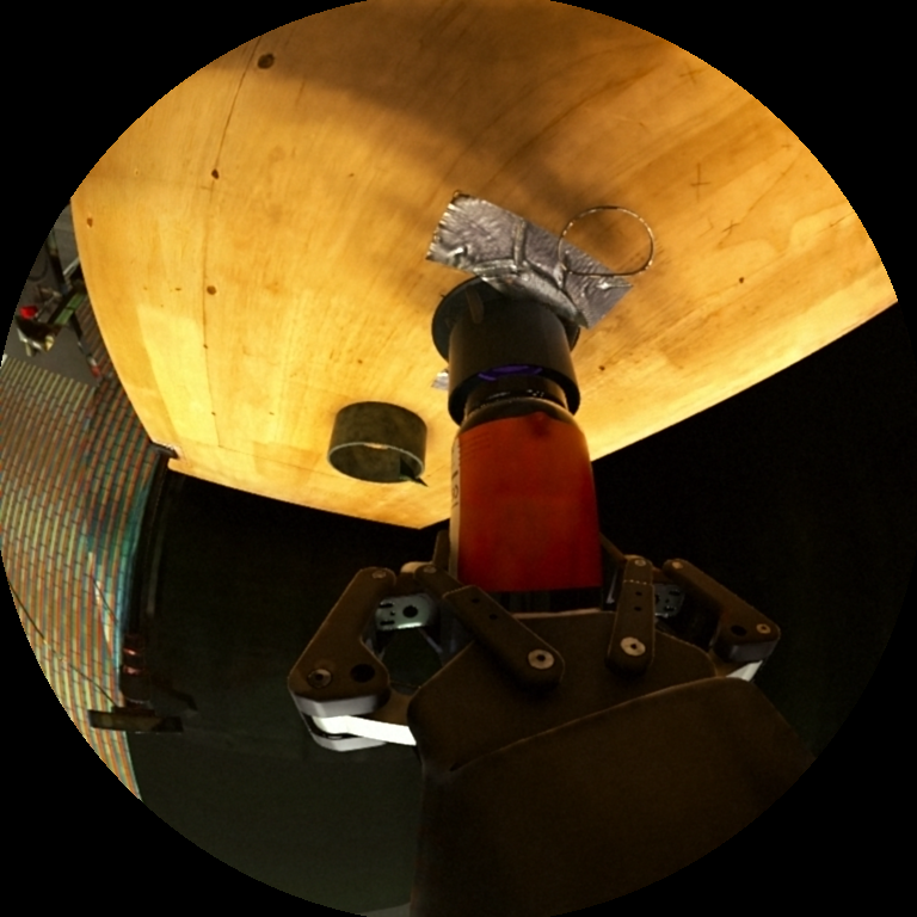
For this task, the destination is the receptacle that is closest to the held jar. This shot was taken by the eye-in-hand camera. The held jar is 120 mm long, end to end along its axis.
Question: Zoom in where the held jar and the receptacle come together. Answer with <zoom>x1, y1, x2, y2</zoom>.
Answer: <zoom>300, 250, 720, 670</zoom>
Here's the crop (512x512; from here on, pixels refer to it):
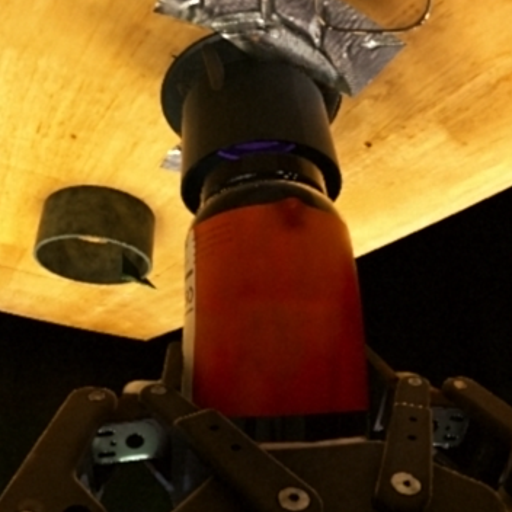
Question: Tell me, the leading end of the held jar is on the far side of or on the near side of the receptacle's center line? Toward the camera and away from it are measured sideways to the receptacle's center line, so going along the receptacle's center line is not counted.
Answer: near side
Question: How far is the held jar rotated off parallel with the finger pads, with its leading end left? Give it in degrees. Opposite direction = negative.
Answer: 0
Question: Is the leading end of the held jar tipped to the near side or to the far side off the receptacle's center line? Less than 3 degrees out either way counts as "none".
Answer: none
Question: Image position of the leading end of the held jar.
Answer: [262, 189]
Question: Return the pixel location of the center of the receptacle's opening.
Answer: [262, 194]
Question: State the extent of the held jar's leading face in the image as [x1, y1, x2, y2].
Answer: [202, 150, 323, 219]
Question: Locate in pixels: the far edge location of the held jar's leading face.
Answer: [265, 219]
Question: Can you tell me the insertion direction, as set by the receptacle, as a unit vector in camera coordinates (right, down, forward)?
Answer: [0.02, -0.90, 0.43]
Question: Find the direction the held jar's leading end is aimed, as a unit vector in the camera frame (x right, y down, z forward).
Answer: [0.02, -0.91, 0.41]
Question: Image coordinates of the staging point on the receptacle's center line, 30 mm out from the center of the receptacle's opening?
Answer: [266, 249]
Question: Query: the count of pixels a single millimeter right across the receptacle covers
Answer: 2.0
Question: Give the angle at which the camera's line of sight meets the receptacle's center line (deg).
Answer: 56 degrees
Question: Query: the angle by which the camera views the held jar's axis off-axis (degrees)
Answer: 56 degrees
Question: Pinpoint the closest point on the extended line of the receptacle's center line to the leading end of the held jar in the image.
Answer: [262, 201]
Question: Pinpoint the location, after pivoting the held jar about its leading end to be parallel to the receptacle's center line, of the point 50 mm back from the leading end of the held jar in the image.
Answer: [270, 292]
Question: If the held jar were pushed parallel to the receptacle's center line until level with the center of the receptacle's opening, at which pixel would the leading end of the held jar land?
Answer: [262, 182]
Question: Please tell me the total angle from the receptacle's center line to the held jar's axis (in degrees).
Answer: 1 degree
